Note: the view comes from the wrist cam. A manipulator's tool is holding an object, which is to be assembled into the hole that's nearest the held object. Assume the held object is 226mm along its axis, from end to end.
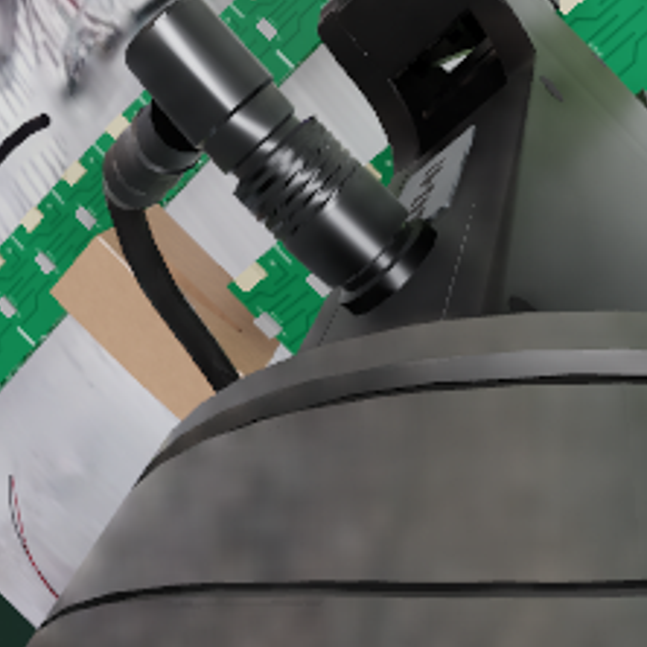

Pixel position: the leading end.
(264, 328)

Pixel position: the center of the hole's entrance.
(191, 290)

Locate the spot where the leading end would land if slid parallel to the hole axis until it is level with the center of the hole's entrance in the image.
(257, 335)

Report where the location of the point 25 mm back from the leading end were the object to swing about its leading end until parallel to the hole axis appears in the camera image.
(321, 269)

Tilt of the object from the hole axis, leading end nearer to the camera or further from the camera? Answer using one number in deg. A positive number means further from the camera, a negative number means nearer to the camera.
+13

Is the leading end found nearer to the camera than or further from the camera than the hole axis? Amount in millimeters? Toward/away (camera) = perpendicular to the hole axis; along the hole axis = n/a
7.8 mm further

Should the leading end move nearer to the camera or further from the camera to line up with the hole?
nearer

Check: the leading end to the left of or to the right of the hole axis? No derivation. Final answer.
right
